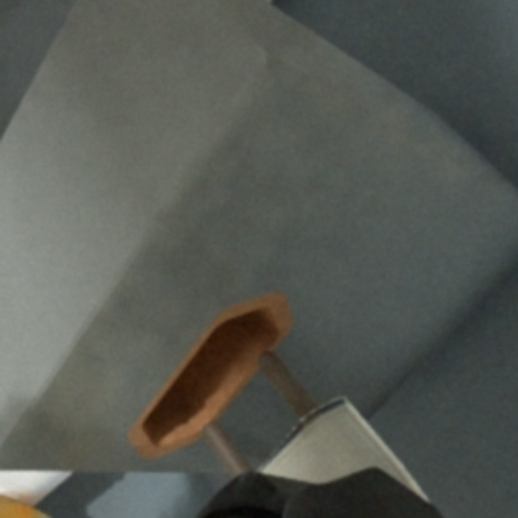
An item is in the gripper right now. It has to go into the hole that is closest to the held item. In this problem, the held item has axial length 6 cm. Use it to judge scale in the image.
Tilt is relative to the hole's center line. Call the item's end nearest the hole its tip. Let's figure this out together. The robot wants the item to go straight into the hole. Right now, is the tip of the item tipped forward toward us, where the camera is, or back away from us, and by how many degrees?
Forward toward us, 2 degrees.

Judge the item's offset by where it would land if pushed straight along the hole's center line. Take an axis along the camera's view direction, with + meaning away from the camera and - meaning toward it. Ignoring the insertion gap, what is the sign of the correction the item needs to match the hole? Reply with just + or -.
-

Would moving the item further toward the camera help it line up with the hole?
Yes

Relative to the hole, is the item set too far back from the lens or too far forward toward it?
Too far back from the lens, 5.3 mm.

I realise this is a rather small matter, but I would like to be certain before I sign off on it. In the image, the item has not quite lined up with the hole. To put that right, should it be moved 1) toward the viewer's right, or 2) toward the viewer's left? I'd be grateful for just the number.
2

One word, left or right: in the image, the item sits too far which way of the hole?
right

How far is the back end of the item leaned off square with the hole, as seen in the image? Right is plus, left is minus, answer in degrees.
2°
